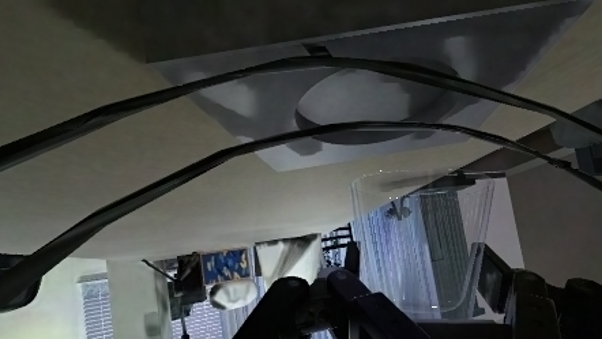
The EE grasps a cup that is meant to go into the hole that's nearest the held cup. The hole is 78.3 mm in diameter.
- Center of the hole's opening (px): (378, 112)
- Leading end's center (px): (418, 186)
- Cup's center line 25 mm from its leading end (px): (418, 232)
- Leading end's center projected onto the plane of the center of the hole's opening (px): (408, 126)
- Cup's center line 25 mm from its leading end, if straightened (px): (427, 231)
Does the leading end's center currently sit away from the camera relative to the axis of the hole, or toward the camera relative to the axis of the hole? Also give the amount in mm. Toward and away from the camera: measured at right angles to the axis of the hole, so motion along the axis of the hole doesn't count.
Away, 24.0 mm
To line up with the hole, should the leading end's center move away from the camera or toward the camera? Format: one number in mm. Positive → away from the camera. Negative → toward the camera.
-24.0
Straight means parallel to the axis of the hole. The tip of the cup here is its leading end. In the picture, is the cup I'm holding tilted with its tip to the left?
No
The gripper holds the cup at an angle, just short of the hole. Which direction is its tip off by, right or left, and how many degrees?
Right, 10.7 degrees
